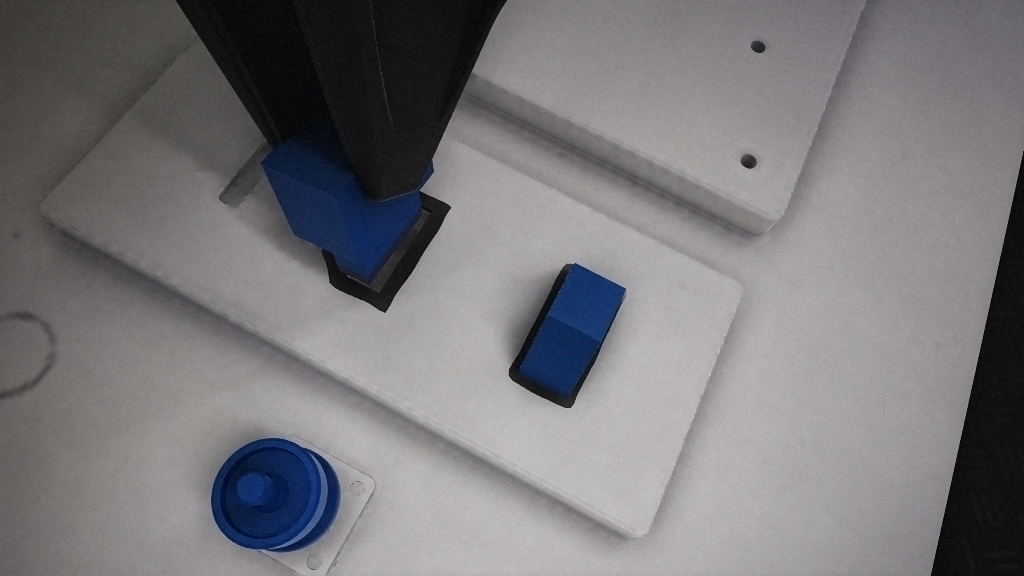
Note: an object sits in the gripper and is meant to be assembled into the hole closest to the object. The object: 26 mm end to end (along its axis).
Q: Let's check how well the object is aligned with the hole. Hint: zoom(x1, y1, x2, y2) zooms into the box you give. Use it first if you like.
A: zoom(270, 160, 450, 340)
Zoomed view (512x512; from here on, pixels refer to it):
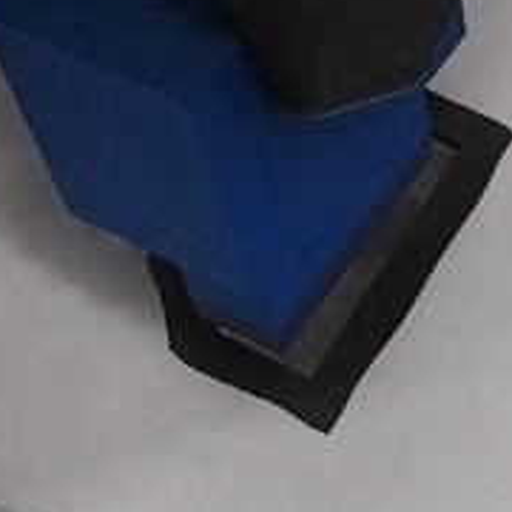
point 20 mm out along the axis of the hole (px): [287, 59]
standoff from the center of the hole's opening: 4.3 mm
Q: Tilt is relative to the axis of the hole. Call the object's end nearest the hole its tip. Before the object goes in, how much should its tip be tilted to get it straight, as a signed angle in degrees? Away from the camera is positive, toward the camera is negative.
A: +11°
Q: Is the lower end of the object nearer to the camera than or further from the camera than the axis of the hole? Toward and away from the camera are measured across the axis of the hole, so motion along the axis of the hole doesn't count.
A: nearer
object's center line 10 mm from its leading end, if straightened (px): [288, 147]
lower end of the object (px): [304, 225]
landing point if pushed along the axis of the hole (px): [311, 255]
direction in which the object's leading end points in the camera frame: [-0.02, 0.51, 0.86]
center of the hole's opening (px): [318, 223]
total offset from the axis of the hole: 2.2 mm
